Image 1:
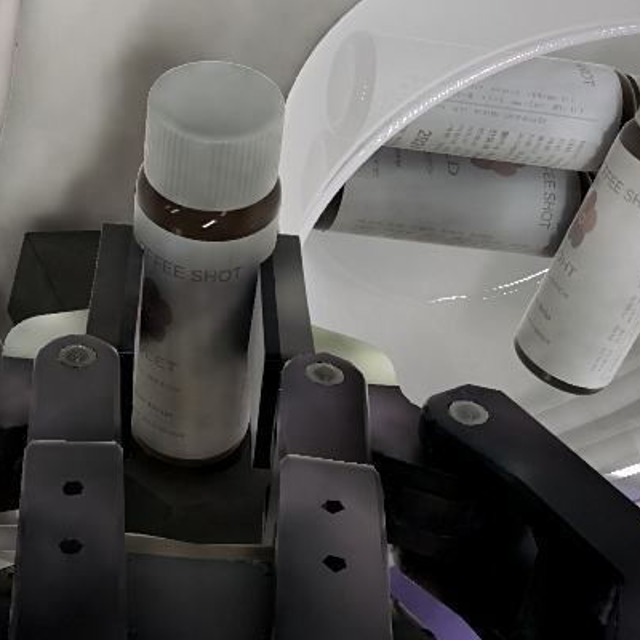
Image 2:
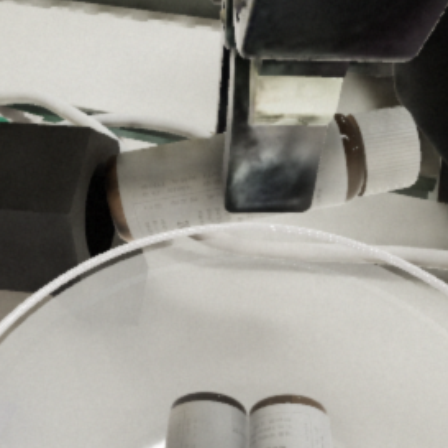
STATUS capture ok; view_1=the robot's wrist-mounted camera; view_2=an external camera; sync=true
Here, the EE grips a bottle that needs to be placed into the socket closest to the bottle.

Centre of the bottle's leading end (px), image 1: [187, 421]
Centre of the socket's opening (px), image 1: [184, 422]
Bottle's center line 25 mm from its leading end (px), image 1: [195, 335]
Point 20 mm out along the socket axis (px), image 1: [211, 347]
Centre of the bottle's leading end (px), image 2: [115, 199]
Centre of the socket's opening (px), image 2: [102, 212]
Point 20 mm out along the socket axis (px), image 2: [174, 218]
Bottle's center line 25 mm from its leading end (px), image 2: [207, 182]
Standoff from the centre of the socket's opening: 4.1 mm
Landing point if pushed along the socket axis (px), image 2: [100, 198]
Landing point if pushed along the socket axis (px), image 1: [182, 436]

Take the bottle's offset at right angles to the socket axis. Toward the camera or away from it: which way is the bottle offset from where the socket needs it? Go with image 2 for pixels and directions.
Toward

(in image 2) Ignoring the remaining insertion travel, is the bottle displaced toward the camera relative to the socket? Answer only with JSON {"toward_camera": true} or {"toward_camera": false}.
{"toward_camera": true}

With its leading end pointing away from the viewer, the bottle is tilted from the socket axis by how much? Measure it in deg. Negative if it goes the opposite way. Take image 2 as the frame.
-4

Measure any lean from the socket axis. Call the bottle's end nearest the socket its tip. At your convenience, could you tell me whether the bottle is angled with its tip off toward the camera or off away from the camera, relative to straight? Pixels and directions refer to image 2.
Toward
